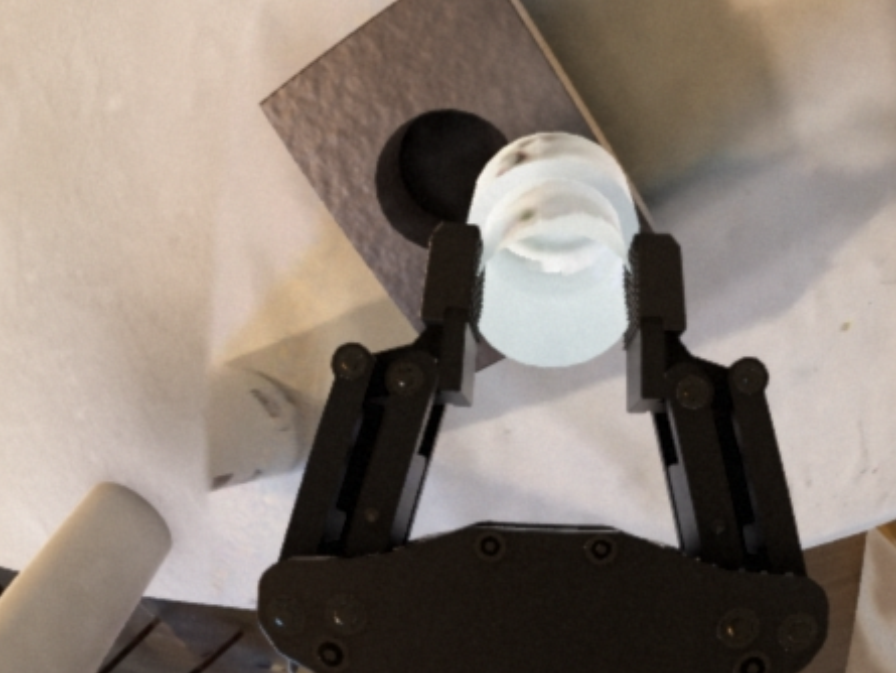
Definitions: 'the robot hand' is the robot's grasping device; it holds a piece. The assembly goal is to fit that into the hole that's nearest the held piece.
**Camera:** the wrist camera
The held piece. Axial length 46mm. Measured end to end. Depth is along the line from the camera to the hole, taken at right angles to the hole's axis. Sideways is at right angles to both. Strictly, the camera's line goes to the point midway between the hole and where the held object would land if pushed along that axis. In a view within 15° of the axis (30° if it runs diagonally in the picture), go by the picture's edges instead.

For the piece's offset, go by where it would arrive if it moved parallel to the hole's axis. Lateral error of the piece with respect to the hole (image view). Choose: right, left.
Right
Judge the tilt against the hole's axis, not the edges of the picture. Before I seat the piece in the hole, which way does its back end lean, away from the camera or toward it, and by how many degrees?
Away from the camera, by 8 degrees.
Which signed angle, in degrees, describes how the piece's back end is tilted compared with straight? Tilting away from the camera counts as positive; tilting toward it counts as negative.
+8°
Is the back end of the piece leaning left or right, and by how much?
Right, 4°
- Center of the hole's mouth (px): (446, 182)
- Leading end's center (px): (551, 202)
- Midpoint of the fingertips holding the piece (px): (556, 237)
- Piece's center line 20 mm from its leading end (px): (551, 240)
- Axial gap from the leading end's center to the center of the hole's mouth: 11 mm
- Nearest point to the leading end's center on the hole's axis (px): (439, 193)
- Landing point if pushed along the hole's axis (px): (552, 190)
